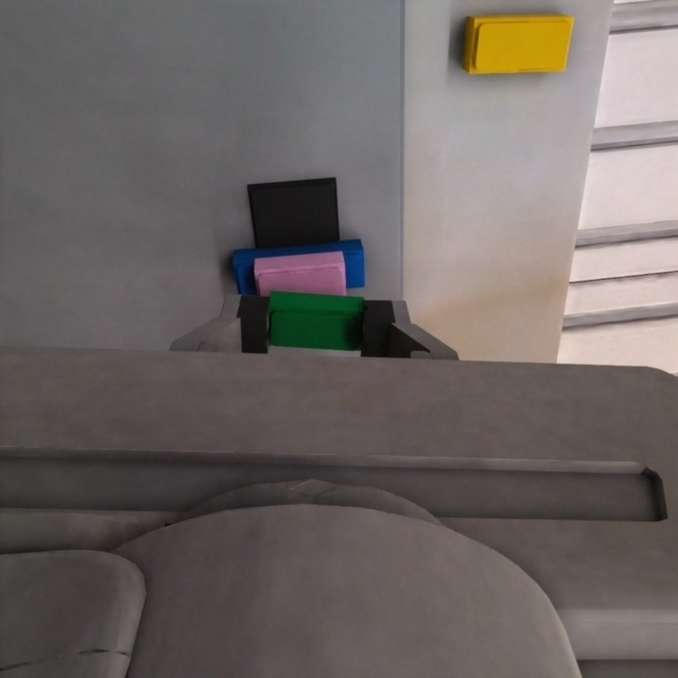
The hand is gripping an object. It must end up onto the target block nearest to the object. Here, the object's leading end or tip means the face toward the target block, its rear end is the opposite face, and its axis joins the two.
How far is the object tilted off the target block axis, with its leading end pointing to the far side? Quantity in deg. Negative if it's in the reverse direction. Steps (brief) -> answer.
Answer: Leading end at (316, 313)
10 mm back along its center line: (315, 329)
If it were straight, that would be at (317, 328)
The difference has a component of 0.7 px to the far side
At about 2.54 px/mm, that's 0.7 / 2.54 = 0.3 mm
Its rear end leans asin(0.3 / 10) = 2° that way, so its leading end points to the near side
Answer: -2
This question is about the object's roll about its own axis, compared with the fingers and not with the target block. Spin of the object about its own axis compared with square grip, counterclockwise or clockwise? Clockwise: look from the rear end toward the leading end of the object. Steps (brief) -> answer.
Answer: Across its leading end, its midline runs from (269, 310) to (361, 316)
Square in the fingers, that would run from (269, 311) to (362, 315)
So it's rolled about 2° clockwise
Answer: Clockwise
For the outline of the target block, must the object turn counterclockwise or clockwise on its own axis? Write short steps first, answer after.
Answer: Across its leading end, its midline runs from (269, 310) to (361, 316)
Matched to the target block, that would run from (269, 315) to (362, 311)
So it's rolled about 8° clockwise
Answer: Counterclockwise
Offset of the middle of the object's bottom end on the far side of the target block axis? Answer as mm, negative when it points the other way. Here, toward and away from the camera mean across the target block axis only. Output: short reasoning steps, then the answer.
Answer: Leading end at (316, 313), target block at (301, 289)
Gap along the axis ≈ 10.7 mm
Pushed straight on, it lands at (314, 298)
Its miss has a component of 10.2 px to the far side
Scale that way ≈ 2.44 px/mm
Offset = 10.2 / 2.44 = 4.2 mm
Answer: 4.2
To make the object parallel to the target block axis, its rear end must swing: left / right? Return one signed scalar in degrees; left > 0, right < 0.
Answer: -5
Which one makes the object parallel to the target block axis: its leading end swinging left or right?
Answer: Left
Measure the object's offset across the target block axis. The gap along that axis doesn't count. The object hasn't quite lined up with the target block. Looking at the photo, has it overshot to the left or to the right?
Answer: It has overshot to the right.
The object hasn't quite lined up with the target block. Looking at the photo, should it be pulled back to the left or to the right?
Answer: It should be pulled back to the left.
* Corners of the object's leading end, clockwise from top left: (270, 290), (364, 297), (359, 335), (269, 329)
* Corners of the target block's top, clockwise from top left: (257, 275), (342, 268), (344, 302), (262, 309)
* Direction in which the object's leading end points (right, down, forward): [-0.01, -0.58, 0.82]
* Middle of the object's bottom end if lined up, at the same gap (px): (302, 304)
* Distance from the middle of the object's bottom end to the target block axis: 6.0 mm
